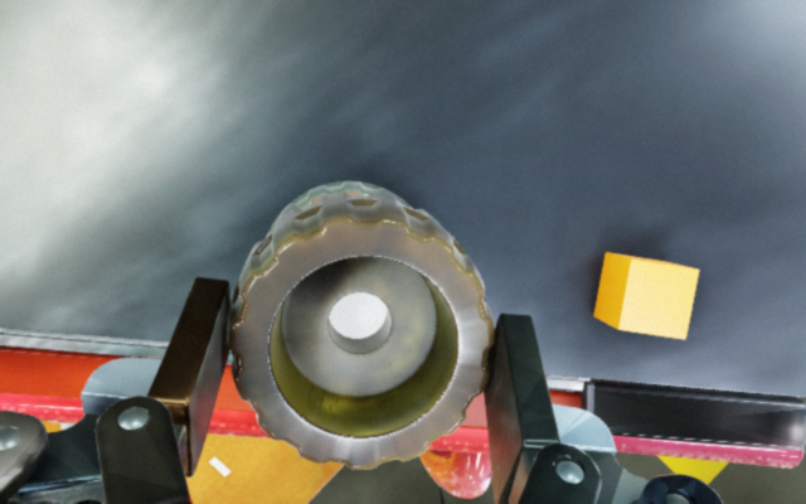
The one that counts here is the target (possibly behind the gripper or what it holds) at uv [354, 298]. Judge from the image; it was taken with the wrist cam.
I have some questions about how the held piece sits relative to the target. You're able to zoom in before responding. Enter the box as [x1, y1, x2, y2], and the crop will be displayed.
[140, 70, 530, 460]
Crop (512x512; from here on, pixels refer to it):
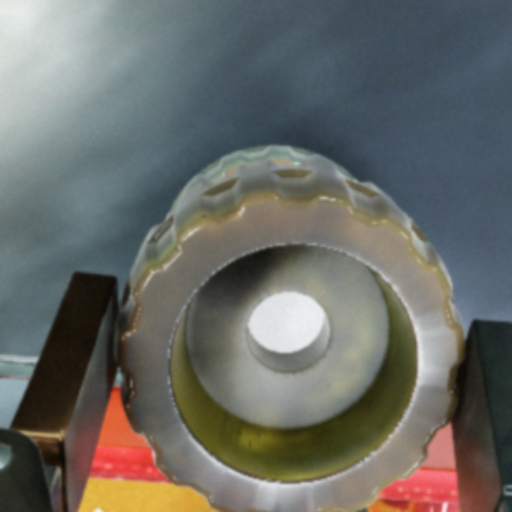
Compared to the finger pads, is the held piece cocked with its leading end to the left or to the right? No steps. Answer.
left
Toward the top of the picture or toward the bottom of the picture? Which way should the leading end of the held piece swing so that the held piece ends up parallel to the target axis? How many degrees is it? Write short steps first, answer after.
Leading end at (285,314)
30 mm back along its center line: (294,362)
If it were straight, that would be at (295,349)
The difference has a component of 13.8 px toward the bottom of the picture
At about 5.92 px/mm, that's 13.8 / 5.92 = 2.3 mm
Its back end leans asin(2.3 / 30) = 4° that way, so its leading end points toward the top of the picture
So: 4° down
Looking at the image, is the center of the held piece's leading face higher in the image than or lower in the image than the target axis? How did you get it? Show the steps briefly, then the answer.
Leading end at (285,314), target at (281,299)
Gap along the axis ≈ 3.2 mm
Pushed straight on, it lands at (284,311)
Its miss has a component of 11.7 px toward the bottom of the picture
Scale that way ≈ 4.93 px/mm
Offset = 11.7 / 4.93 = 2.4 mm
So: lower
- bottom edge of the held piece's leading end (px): (285,460)
